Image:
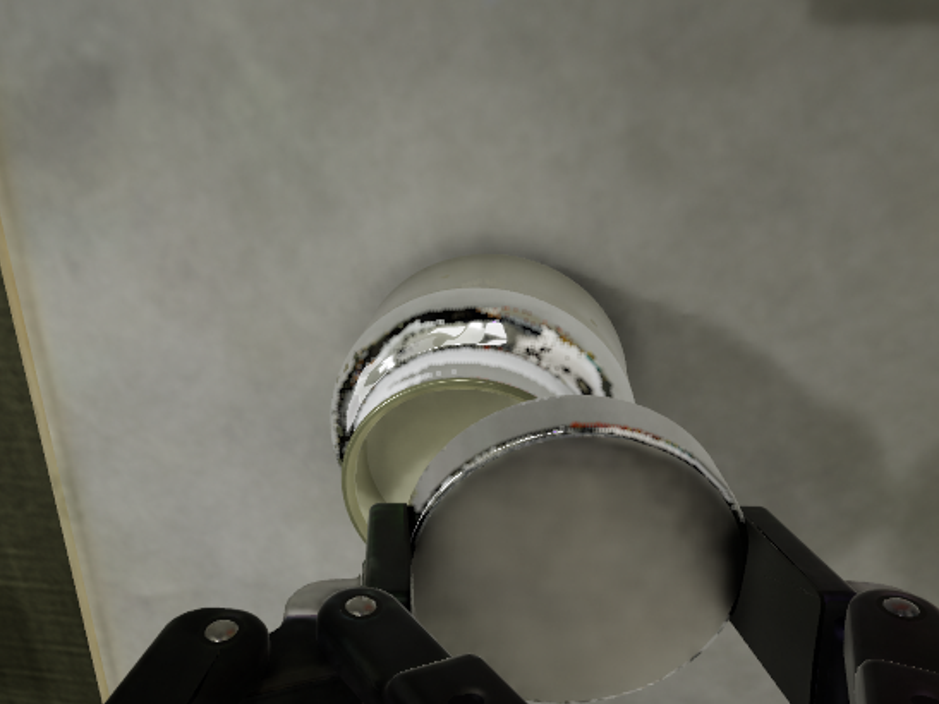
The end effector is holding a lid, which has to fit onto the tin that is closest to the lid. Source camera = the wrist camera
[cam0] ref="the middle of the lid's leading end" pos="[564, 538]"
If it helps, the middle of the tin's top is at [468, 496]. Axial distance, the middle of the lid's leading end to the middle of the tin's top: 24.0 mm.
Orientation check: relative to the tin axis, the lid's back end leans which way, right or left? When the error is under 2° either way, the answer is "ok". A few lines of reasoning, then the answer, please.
Leading end at [564, 538]
10 mm back along its center line: [573, 571]
If it were straight, that would be at [564, 571]
The difference has a component of 8.8 px right
At about 5.5 px/mm, that's 8.8 / 5.5 = 1.6 mm
Its back end leans asin(1.6 / 10) = 9° that way, so its leading end points left
=> Right
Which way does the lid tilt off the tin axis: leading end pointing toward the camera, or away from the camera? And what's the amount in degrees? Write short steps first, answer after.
Leading end at [564, 538]
10 mm back along its center line: [573, 571]
If it were straight, that would be at [564, 571]
The difference has a component of 1.1 px toward the camera
At about 4.27 px/mm, that's 1.1 / 4.27 = 0.3 mm
Its back end leans asin(0.3 / 10) = 2° that way, so its leading end points away from the camera
=> 2° away
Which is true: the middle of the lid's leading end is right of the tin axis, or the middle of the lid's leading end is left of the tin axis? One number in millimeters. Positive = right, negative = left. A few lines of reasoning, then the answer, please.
Leading end at [564, 538], tin at [468, 496]
Gap along the axis ≈ 24.0 mm
Pushed straight on, it lands at [564, 471]
Its miss has a component of 93.5 px right
Scale that way ≈ 4.46 px/mm
Offset = 93.5 / 4.46 = 21.0 mm
=> 21.0
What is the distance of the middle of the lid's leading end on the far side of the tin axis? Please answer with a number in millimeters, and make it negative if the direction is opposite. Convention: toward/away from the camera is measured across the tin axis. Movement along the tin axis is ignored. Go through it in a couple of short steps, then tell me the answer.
Leading end at [564, 538], tin at [468, 496]
Gap along the axis ≈ 24.0 mm
Pushed straight on, it lands at [564, 471]
Its miss has a component of 36.7 px toward the camera
Scale that way ≈ 3.69 px/mm
Offset = 36.7 / 3.69 = 9.9 mm
=> -9.9
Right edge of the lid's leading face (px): [726, 542]
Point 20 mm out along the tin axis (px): [458, 551]
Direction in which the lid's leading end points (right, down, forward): [0.01, -0.42, 0.91]
